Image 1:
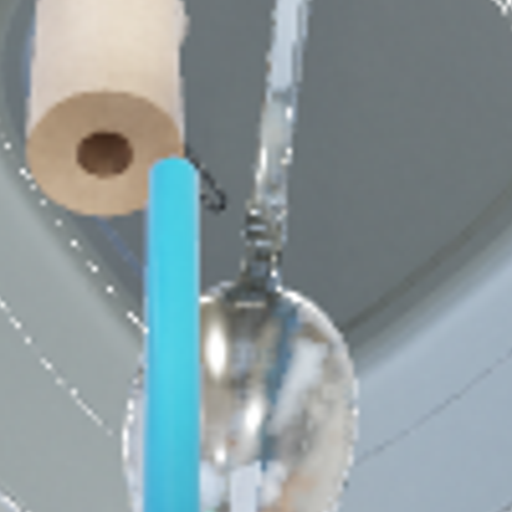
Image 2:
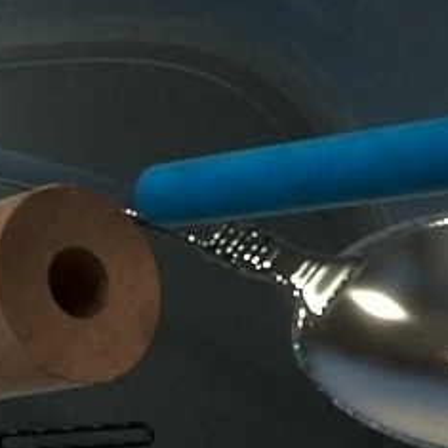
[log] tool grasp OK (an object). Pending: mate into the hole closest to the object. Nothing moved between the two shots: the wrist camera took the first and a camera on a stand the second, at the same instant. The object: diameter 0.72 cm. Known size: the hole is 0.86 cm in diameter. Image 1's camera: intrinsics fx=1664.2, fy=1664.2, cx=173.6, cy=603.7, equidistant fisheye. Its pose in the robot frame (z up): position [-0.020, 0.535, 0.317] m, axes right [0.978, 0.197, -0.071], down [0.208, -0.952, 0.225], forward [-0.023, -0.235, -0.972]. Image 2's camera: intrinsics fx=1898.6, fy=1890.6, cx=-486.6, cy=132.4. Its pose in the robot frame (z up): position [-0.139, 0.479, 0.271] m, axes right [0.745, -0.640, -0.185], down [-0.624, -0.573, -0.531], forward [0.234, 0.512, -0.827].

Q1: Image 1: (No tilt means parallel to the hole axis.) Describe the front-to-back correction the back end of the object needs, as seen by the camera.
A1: Leaning toward the camera
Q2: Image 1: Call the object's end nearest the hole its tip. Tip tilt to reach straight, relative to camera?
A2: 5.5° away from the camera.
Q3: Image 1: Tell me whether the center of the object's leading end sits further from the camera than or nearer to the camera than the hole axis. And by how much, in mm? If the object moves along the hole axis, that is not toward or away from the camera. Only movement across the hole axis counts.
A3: nearer, 2.0 mm
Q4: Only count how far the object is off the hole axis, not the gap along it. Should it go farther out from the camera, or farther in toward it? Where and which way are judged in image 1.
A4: Farther out from the camera, 2.0 mm.
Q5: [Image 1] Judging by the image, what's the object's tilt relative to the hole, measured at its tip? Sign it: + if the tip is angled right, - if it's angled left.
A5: 1.5°
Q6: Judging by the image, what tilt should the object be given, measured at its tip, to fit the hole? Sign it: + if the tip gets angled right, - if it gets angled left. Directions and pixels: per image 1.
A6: -1.5°
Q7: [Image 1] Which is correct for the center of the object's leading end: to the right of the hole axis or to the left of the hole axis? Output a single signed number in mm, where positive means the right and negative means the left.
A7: 10.0
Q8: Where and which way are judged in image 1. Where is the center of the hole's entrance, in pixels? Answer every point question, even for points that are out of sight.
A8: (104, 154)
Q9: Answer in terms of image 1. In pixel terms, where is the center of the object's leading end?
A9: (173, 173)
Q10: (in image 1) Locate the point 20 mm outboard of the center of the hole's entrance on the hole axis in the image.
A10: (103, 234)
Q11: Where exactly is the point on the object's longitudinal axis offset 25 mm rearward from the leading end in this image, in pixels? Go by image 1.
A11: (172, 293)
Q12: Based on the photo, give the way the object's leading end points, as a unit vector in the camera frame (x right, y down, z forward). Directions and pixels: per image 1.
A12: [0.00, -0.82, 0.57]
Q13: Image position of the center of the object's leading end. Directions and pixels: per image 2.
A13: (155, 197)
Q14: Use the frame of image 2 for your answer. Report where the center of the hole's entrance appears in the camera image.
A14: (78, 282)
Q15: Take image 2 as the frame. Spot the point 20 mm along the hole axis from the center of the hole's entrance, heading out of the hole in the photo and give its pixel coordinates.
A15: (198, 254)
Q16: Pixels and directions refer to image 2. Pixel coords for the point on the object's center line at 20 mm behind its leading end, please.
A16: (292, 177)
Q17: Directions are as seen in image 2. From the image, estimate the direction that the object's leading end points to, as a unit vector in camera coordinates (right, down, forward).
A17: [-0.41, 0.13, 0.90]
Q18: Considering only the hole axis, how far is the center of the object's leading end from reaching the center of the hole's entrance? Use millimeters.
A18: 8.1 mm
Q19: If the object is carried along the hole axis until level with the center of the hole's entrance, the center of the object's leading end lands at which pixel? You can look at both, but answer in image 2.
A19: (108, 210)
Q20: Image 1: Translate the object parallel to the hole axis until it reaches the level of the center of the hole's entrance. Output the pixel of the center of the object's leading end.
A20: (172, 142)
